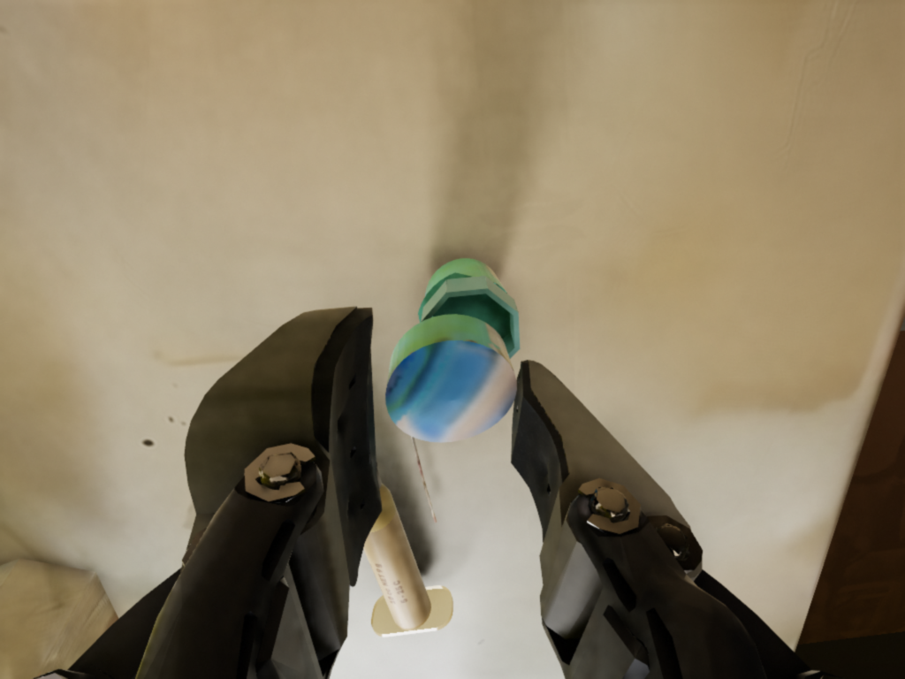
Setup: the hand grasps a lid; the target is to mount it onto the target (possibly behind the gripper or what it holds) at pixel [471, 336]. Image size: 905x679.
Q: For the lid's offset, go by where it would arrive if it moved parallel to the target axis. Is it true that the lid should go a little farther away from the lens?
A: No
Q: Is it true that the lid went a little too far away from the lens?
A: Yes
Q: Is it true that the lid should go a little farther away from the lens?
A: No
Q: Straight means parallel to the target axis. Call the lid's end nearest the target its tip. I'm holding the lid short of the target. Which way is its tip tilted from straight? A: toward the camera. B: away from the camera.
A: A
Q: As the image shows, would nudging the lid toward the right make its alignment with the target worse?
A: No
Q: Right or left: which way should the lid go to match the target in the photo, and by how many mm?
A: Right, 6.4 mm
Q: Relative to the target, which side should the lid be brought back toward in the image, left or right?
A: Right
